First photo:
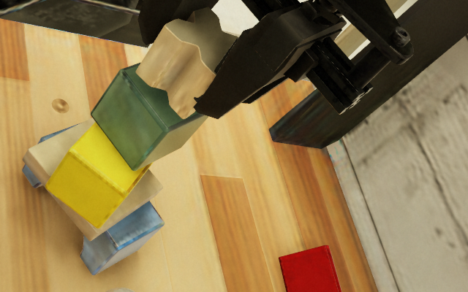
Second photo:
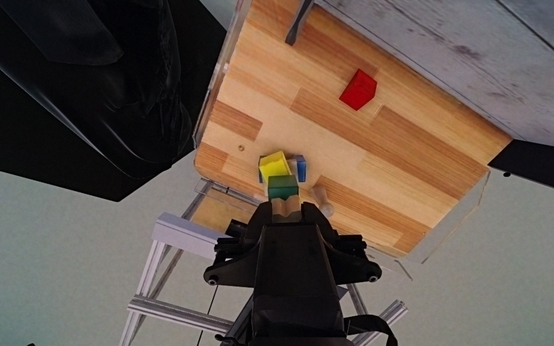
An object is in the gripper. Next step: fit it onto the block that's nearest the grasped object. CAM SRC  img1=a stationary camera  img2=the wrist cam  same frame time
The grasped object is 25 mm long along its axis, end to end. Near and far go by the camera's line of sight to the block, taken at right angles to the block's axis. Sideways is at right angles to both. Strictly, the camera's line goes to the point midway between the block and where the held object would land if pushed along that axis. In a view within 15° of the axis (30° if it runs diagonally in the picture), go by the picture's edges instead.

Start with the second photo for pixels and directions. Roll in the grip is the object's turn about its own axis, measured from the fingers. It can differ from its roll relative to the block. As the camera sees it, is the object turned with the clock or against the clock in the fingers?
against
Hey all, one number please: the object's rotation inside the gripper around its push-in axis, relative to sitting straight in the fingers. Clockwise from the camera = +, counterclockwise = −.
-9°
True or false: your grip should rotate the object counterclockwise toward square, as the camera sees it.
False
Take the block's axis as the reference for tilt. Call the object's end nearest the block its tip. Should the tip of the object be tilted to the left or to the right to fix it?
The tip should be tilted to the left.
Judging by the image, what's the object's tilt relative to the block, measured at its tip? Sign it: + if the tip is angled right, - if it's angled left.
2°
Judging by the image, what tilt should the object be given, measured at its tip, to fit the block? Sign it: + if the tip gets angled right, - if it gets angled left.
-2°
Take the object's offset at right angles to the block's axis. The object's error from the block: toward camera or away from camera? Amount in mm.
Away from camera, 3 mm.
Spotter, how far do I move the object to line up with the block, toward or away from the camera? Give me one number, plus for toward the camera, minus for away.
+3 mm
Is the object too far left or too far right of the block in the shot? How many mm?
Right, 2 mm
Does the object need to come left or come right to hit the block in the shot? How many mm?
Left, 2 mm
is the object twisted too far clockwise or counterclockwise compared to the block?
counterclockwise
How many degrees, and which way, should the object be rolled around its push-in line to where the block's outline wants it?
8° clockwise.
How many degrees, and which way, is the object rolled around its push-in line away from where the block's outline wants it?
8° counterclockwise.
